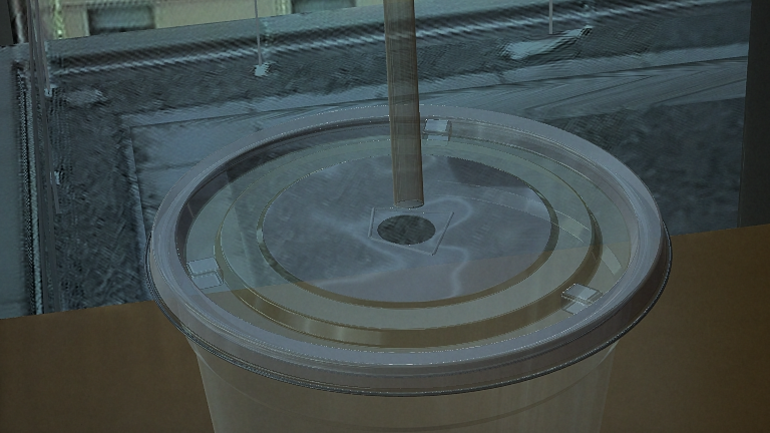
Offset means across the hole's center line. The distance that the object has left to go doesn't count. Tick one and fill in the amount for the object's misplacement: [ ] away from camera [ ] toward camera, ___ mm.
Away from camera, 4.0 mm

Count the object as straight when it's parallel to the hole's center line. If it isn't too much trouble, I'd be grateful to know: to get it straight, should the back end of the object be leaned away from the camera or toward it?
Toward

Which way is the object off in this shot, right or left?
It's off to the left.

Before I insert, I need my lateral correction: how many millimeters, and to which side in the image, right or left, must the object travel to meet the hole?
0.9 mm, right
